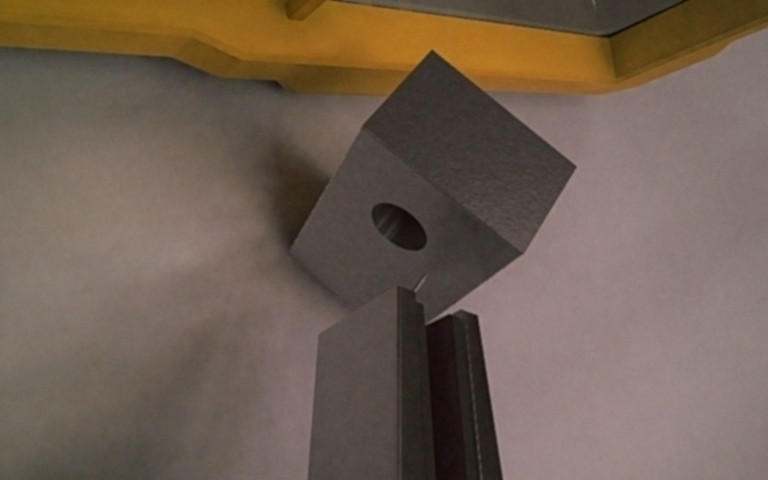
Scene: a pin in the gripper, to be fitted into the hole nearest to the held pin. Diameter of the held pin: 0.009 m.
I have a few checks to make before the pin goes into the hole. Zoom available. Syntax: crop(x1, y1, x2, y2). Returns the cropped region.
crop(270, 120, 500, 350)
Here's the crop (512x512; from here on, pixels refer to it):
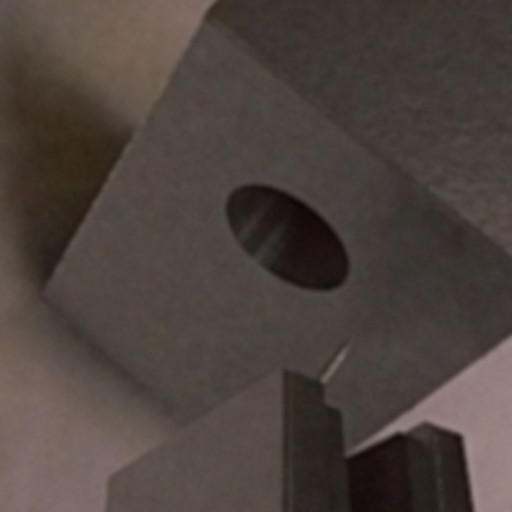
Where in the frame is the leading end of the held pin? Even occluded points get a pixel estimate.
[353, 336]
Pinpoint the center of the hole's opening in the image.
[286, 239]
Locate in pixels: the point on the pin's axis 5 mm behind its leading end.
[323, 376]
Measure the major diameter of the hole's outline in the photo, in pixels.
145 px
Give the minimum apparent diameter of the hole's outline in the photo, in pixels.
78 px
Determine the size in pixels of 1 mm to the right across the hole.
11.4
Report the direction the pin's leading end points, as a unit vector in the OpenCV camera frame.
[0.55, -0.70, 0.45]
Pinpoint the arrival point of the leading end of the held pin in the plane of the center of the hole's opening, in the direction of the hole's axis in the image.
[355, 333]
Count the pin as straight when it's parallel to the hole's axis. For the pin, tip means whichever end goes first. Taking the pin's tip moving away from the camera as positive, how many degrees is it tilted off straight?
-4°
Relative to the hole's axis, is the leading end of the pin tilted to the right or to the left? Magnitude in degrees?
Right, 1°
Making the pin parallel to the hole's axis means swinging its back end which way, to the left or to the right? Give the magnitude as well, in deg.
Right, 1°
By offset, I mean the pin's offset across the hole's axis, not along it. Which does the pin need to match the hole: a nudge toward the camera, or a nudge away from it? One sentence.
It needs a nudge toward the camera.
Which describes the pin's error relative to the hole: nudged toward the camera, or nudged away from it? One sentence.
It's nudged away from the camera.
